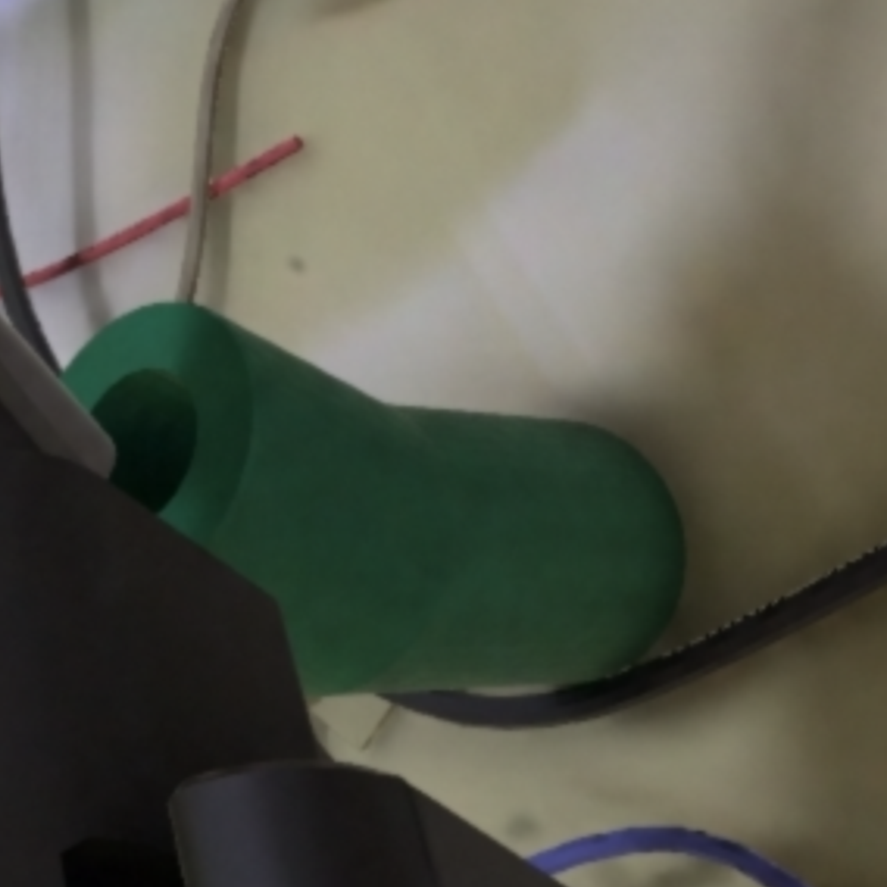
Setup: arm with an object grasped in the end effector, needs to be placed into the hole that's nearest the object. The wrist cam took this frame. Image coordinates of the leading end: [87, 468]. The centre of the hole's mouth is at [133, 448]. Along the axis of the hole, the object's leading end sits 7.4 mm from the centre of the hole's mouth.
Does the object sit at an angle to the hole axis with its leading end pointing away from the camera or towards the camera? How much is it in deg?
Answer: 2° away
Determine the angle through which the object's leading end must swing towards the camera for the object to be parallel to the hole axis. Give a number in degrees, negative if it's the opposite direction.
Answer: 2
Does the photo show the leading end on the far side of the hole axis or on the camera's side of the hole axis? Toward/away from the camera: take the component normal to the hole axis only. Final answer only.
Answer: camera's side
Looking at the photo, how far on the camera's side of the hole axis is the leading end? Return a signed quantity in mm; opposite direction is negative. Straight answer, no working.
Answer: 4.3
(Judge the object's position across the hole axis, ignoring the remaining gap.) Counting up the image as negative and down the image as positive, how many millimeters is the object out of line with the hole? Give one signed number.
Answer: +3.1 mm
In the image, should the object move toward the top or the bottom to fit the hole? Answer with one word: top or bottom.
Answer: top
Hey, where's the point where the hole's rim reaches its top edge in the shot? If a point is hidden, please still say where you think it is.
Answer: [168, 370]
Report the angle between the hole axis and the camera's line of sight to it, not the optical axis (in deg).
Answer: 49
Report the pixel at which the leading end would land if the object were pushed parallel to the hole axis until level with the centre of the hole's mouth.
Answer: [151, 498]
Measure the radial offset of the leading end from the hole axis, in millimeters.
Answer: 5.3
